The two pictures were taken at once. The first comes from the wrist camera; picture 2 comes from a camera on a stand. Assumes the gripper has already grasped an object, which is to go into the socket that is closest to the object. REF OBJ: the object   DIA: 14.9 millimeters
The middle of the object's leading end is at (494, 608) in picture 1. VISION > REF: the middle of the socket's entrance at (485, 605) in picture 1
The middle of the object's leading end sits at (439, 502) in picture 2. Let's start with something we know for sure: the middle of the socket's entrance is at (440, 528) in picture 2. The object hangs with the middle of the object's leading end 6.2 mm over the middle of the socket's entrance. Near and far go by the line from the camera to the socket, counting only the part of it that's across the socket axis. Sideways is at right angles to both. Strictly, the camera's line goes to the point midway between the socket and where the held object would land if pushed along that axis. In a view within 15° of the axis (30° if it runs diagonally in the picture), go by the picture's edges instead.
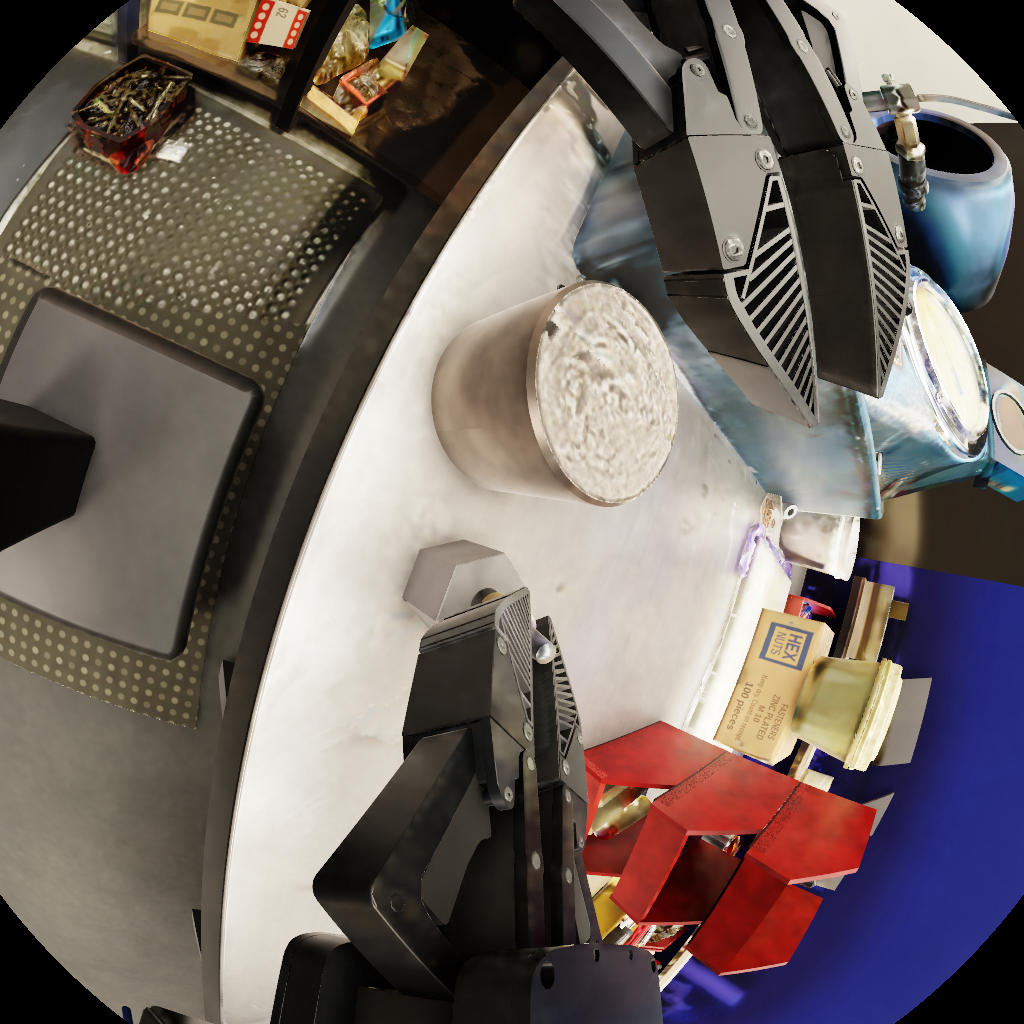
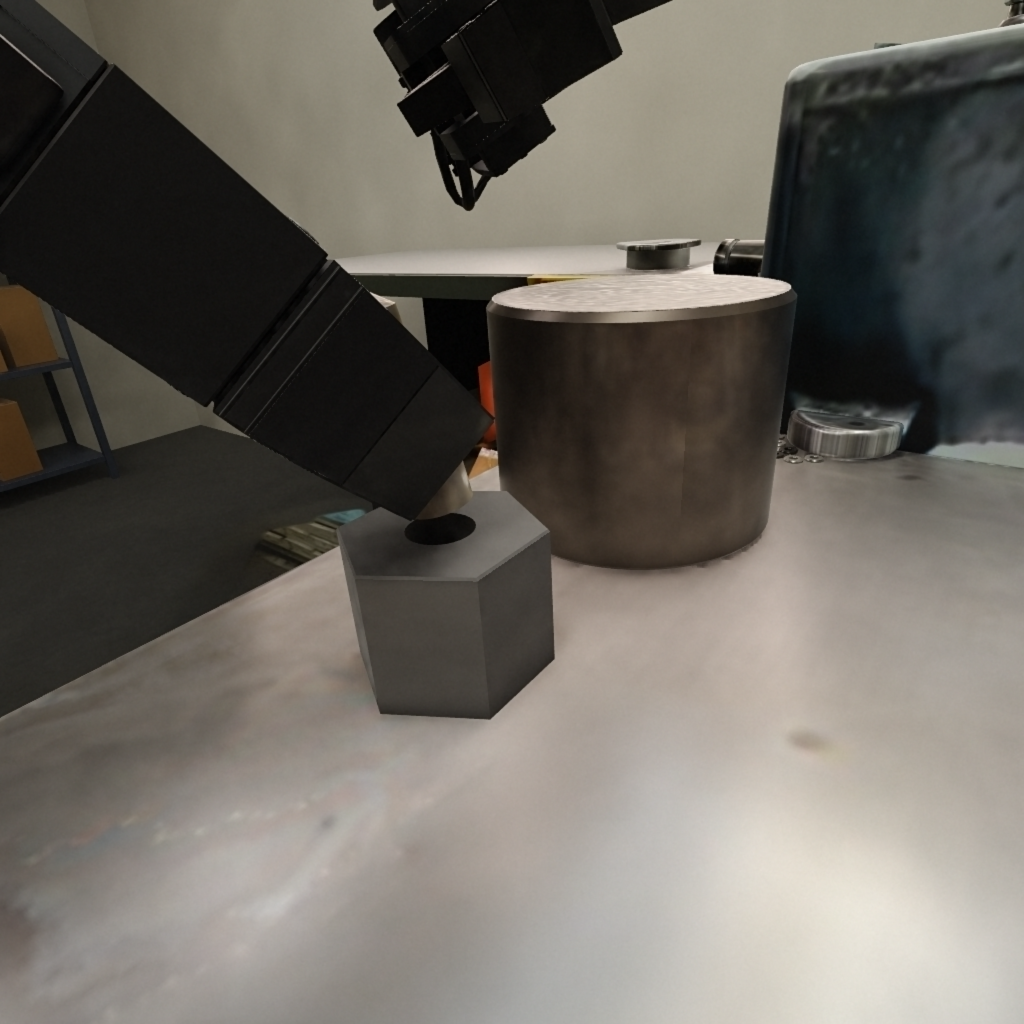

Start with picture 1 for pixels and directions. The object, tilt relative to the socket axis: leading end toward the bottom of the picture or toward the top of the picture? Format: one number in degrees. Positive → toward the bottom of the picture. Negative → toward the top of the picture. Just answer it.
-8
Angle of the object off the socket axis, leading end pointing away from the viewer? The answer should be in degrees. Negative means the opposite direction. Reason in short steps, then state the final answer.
If it were straight, the object would be seen about 40° from end-on
It's seen about 34° from end-on
Its back end leans 40 - 34 = 6° toward the viewer, so its leading end points away from the viewer
Answer: 6
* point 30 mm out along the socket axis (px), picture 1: (530, 627)
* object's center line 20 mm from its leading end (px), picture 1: (516, 628)
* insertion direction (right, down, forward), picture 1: [-0.60, -0.12, 0.79]
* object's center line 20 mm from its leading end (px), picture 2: (410, 415)
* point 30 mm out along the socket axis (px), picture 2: (424, 394)
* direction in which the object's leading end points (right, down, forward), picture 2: [0.24, 0.87, 0.43]
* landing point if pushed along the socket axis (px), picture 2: (442, 527)
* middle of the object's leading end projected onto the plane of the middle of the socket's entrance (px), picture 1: (486, 604)
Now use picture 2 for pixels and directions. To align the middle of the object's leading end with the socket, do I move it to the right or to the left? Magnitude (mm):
0.5 mm left
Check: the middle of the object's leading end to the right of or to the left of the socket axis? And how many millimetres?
0.5 mm right
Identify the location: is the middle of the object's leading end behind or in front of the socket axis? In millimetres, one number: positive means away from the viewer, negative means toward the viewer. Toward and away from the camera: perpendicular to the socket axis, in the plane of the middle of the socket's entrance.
0.1
